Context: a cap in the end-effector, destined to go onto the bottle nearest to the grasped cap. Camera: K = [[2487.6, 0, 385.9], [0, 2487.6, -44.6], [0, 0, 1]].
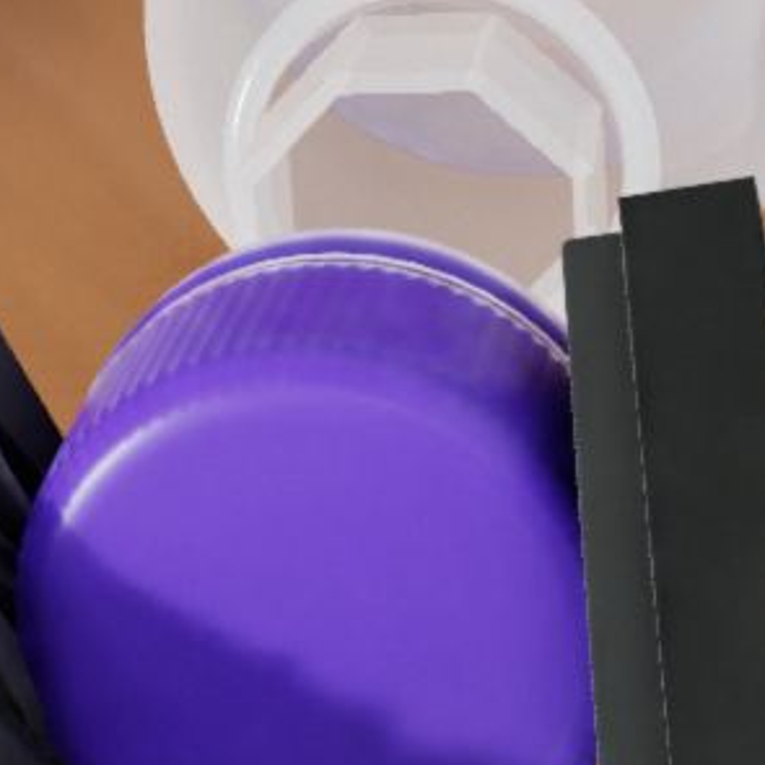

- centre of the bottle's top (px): (415, 245)
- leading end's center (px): (358, 485)
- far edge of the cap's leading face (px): (292, 719)
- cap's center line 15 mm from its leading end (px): (318, 633)
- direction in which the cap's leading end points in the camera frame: [0.12, -0.27, 0.96]
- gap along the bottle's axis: 2.76 cm
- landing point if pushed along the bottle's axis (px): (413, 288)
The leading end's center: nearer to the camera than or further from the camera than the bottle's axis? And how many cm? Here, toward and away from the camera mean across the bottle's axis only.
further, 0.28 cm
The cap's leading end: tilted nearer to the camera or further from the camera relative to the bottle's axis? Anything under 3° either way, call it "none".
none
